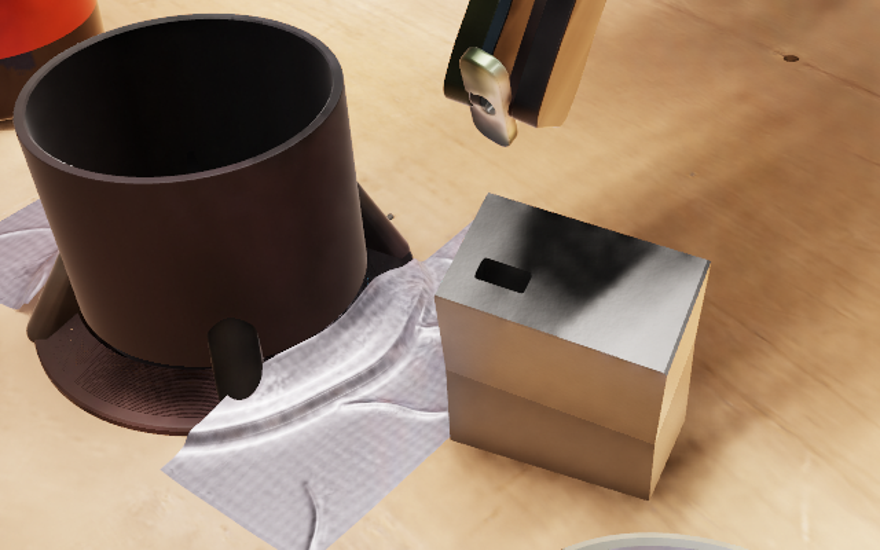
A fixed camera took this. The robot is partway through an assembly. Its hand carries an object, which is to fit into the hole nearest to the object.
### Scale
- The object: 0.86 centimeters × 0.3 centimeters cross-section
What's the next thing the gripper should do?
Tilt the object's back end 4° right and 11° away from the camera, pivoting on its leading end. Turn it 14° counterclockwise, as seen from its back end. Move the object 9.2 mm towards the camera. Then guide it straight in.
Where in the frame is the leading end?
[497, 136]
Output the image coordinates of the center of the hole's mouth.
[503, 275]
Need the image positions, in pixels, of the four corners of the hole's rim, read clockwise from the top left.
[483, 256], [533, 273], [523, 294], [473, 277]
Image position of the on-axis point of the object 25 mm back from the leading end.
[482, 65]
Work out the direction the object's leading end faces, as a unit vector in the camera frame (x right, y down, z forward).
[0.14, 0.36, 0.92]
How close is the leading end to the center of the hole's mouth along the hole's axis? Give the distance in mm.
33.4 mm
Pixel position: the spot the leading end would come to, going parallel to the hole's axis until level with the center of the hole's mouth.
[503, 238]
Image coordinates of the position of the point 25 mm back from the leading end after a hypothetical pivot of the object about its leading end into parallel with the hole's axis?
[491, 40]
